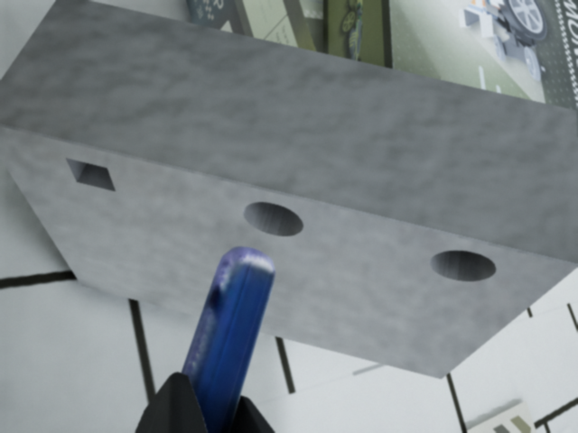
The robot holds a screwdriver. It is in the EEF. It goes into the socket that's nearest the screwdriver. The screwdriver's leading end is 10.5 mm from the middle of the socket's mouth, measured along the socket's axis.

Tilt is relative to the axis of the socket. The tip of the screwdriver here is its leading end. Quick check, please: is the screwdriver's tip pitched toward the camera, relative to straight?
Yes
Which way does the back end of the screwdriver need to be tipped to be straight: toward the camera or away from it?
The back end needs to be tipped toward the camera.
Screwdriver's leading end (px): (253, 252)
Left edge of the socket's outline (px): (243, 210)
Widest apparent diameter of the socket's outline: 62 px
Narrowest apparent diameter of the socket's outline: 30 px
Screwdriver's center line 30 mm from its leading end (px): (215, 369)
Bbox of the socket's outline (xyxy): [242, 202, 303, 236]
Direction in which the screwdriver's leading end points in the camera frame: [0.26, -0.87, 0.42]
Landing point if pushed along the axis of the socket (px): (263, 217)
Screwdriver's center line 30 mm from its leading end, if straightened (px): (217, 367)
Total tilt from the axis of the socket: 5.3°
